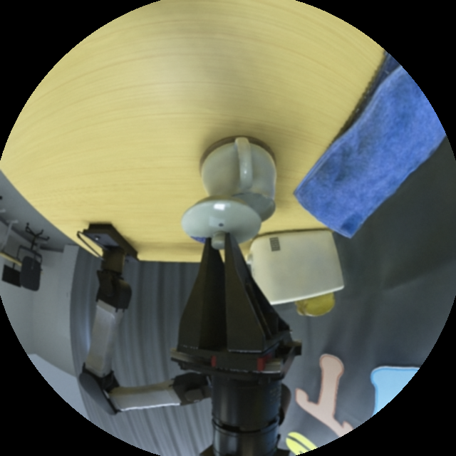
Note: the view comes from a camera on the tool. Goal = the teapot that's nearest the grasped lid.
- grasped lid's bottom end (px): (221, 215)
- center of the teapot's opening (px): (244, 213)
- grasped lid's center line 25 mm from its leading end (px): (220, 242)
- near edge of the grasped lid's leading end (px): (217, 194)
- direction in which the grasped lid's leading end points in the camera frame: [0.00, -0.84, 0.54]
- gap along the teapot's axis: 13.3 mm
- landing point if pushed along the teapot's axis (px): (220, 202)
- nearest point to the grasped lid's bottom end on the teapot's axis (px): (246, 225)
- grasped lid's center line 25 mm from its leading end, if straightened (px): (223, 244)
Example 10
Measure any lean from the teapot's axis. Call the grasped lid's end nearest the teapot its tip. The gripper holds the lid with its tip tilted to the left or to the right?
The tip is tilted to the right.
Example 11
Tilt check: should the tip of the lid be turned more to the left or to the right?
left
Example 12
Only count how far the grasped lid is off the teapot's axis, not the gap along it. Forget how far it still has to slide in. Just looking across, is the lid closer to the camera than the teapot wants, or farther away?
closer
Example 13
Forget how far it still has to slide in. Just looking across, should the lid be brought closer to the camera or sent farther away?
farther away
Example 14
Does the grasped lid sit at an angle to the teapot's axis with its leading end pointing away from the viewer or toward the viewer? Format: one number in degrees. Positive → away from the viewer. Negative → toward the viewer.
6
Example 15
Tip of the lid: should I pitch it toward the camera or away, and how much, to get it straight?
Toward, 6°
